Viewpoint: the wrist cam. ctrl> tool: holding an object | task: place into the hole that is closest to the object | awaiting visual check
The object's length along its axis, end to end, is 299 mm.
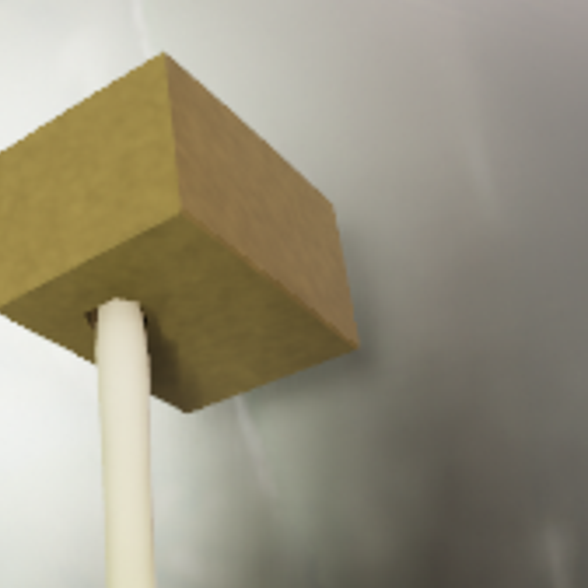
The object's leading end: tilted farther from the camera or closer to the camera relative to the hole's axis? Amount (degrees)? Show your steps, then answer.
If it were straight, the object would be seen about 58° from end-on
It's seen about 57° from end-on
Its tail end leans 58 - 57 = 1° closer to the camera, so its leading end points farther from the camera
=> 1 degree farther
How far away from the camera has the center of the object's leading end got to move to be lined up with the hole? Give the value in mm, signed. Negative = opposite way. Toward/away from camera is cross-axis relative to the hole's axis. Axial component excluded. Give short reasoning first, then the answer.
Leading end at (120, 302), hole at (116, 318)
Gap along the axis ≈ 1.0 mm
Pushed straight in, it lands at (119, 296)
Its miss has a component of 21.7 px closer to the camera
Scale that way ≈ 3.93 px/mm
Offset = 21.7 / 3.93 = 5.5 mm
=> 5.5
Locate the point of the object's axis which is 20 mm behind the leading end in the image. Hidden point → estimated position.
(125, 439)
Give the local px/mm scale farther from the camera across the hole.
3.8
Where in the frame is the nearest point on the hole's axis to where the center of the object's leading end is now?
(116, 324)
